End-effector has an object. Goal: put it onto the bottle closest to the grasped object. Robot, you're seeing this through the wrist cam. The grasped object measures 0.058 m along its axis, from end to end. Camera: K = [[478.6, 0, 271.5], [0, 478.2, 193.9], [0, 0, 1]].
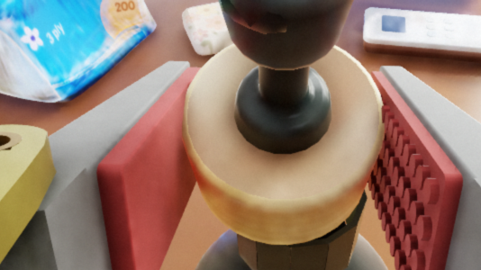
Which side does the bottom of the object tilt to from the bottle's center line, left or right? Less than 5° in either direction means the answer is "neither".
neither

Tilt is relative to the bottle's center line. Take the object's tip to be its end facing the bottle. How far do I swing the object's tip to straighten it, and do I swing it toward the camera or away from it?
16°, toward the camera

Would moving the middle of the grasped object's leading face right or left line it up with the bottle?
right

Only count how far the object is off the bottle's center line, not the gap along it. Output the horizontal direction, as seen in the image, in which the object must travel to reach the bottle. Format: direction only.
right
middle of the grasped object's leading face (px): [281, 166]
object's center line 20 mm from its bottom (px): [282, 117]
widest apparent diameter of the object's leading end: 168 px
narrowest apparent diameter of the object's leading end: 150 px
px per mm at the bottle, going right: 4.3
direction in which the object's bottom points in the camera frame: [0.01, 0.39, 0.92]
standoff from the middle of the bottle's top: 8 mm
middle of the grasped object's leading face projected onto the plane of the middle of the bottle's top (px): [281, 190]
